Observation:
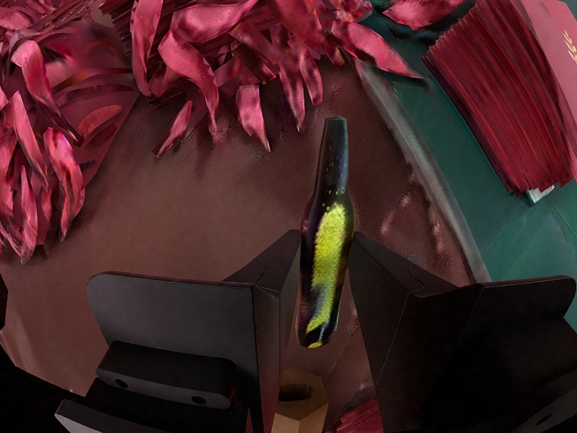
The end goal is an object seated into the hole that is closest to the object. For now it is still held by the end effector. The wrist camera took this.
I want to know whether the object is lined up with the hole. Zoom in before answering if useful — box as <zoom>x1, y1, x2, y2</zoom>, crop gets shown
<zoom>190, 153, 470, 433</zoom>
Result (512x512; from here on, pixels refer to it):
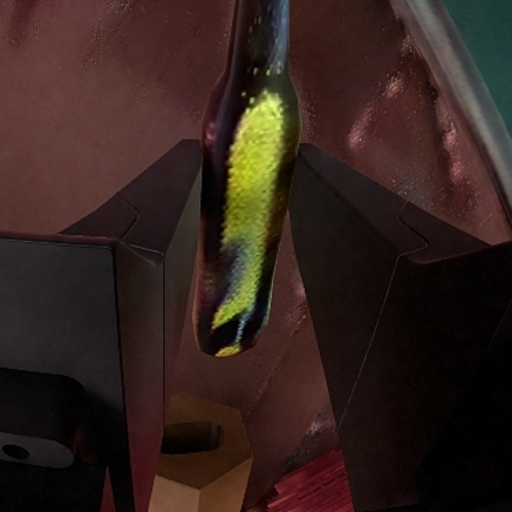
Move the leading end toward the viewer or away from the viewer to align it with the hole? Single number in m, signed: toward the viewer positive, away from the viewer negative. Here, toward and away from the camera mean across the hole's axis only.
0.0149
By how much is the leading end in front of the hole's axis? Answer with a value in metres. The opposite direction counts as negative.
-0.0149
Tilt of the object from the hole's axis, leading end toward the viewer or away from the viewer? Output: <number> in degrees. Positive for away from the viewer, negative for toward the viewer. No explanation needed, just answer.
15
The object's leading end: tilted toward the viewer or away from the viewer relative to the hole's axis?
Away
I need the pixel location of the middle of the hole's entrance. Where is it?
[189, 437]
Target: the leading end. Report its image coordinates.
[226, 349]
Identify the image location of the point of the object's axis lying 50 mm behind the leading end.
[242, 223]
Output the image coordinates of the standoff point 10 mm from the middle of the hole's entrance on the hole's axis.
[191, 416]
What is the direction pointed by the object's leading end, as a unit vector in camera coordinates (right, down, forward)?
[-0.01, 0.84, 0.54]
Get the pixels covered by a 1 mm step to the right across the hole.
3.5
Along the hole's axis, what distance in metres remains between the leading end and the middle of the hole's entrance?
0.0232 m
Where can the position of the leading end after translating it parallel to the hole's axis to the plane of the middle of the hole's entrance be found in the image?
[219, 403]
